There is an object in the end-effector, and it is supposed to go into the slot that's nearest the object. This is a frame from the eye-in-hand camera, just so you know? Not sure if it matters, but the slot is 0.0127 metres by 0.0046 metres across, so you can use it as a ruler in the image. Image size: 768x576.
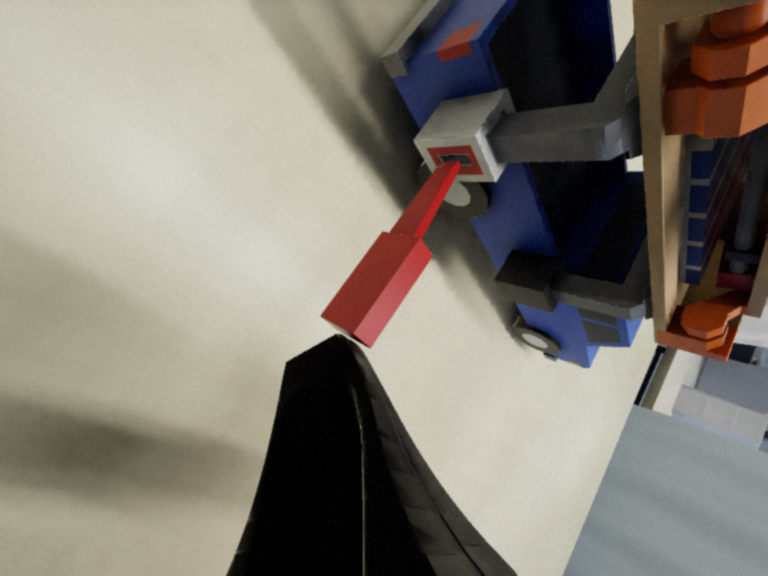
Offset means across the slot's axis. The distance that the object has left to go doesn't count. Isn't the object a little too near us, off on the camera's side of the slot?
Yes
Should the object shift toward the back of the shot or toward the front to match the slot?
Toward the back
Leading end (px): (453, 162)
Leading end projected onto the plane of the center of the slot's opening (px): (463, 148)
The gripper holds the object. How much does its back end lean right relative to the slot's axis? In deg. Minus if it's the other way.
0
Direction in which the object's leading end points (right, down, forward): [0.56, -0.79, 0.25]
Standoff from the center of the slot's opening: 7.3 mm
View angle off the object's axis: 54°
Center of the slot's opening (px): (454, 161)
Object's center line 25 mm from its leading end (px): (416, 214)
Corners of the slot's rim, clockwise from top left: (438, 156), (466, 155), (471, 165), (443, 166)
